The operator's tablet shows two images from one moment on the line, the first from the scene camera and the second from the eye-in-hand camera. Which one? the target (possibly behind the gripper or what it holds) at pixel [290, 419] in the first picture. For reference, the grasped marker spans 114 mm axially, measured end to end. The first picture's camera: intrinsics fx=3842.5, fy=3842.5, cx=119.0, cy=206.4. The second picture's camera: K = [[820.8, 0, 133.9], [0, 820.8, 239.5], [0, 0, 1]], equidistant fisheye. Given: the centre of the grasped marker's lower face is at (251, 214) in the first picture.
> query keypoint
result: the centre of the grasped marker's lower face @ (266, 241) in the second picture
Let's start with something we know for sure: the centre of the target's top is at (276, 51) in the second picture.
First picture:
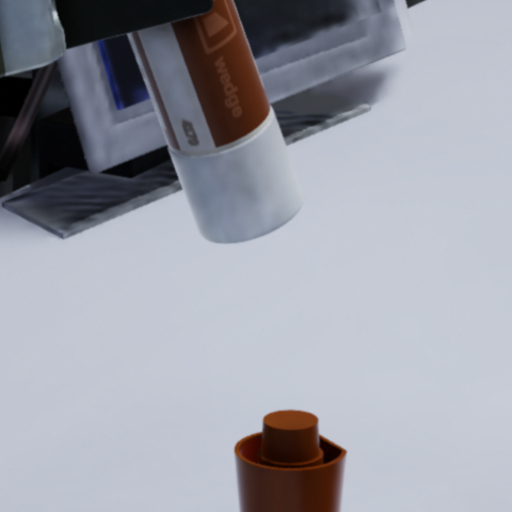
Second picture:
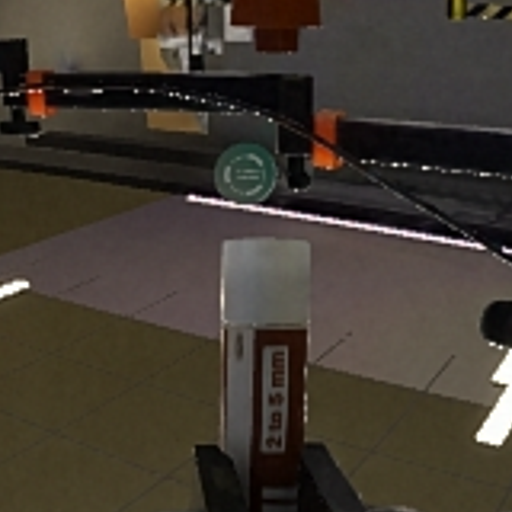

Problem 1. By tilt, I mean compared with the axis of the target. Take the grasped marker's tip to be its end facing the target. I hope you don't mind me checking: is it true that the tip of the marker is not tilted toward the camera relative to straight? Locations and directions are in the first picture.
Yes

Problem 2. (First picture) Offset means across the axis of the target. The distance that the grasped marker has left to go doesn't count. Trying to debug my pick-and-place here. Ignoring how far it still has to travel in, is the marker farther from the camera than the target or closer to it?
Closer

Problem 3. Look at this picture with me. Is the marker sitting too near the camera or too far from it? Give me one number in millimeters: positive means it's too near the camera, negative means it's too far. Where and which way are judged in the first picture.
+6 mm

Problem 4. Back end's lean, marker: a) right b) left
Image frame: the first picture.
b

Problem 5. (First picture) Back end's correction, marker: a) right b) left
a
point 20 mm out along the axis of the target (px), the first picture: (291, 304)
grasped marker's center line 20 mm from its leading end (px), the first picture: (213, 108)
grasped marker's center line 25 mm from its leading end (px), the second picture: (264, 365)
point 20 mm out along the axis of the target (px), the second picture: (277, 148)
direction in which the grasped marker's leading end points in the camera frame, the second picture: [0.02, -1.00, 0.07]
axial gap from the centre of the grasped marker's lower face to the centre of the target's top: 0.038 m
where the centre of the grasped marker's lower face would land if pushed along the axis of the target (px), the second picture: (266, 54)
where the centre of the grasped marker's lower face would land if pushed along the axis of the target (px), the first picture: (250, 433)
